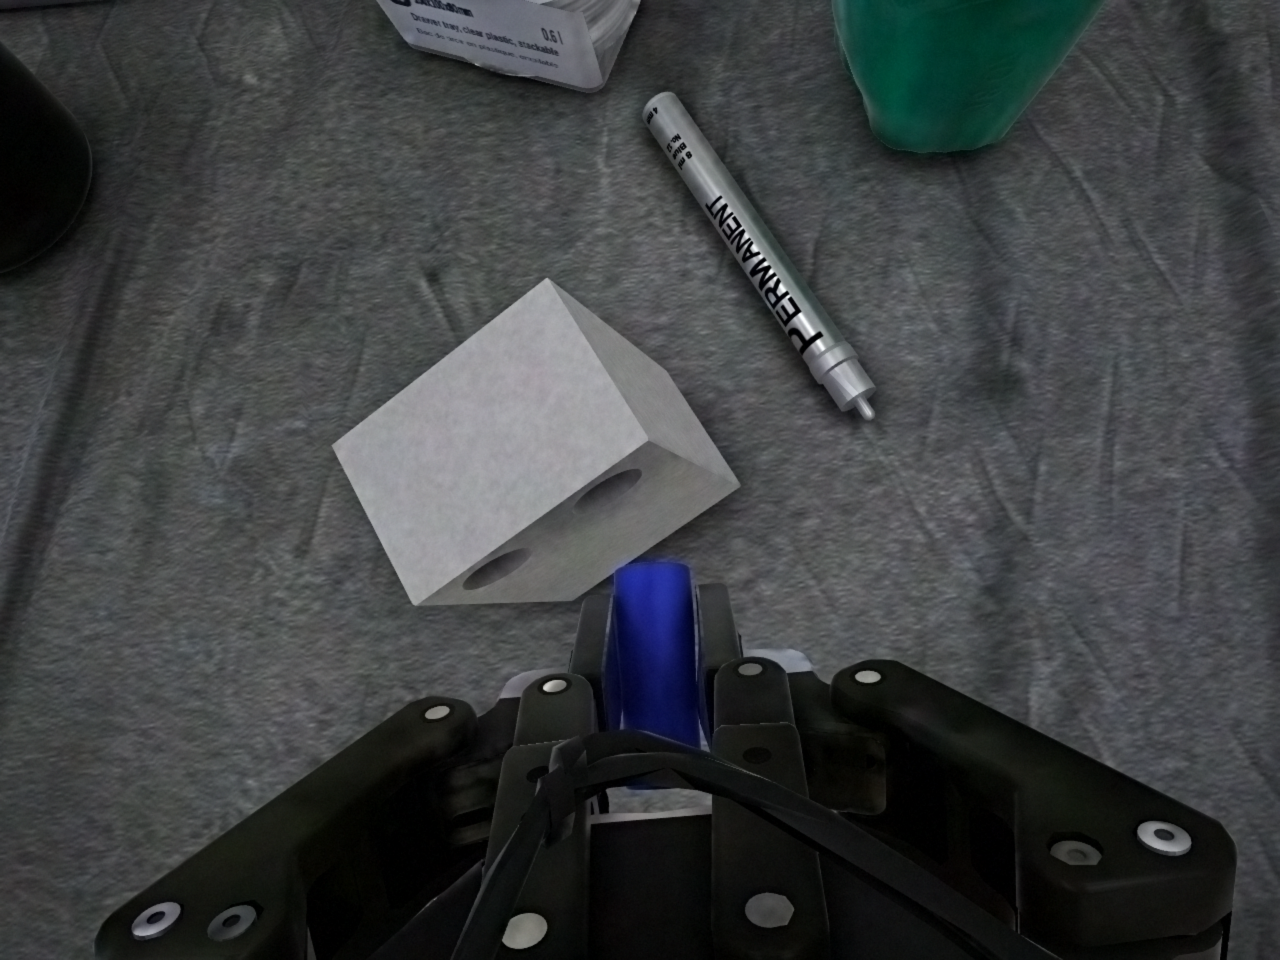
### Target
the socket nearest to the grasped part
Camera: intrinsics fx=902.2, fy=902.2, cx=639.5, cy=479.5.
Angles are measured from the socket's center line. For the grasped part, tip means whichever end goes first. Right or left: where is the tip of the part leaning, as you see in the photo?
right
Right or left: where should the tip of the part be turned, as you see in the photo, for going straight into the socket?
left
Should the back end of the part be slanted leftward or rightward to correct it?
It should be slanted rightward.
